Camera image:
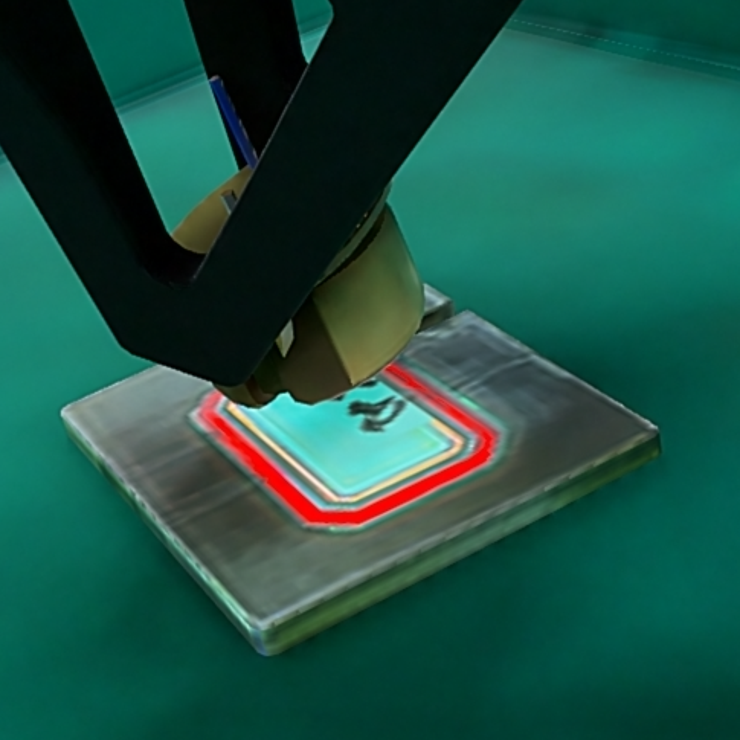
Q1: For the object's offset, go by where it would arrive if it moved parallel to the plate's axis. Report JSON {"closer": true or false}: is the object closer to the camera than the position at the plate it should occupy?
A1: {"closer": false}

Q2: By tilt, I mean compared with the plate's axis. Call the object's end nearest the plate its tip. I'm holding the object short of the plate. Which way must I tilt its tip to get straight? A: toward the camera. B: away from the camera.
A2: A

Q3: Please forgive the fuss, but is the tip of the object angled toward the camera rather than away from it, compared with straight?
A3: No

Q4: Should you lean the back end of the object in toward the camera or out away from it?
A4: away

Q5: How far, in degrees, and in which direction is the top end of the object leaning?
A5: 10.4° to the left

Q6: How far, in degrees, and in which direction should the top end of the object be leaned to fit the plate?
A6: 10.4° to the right

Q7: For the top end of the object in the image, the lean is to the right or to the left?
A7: left
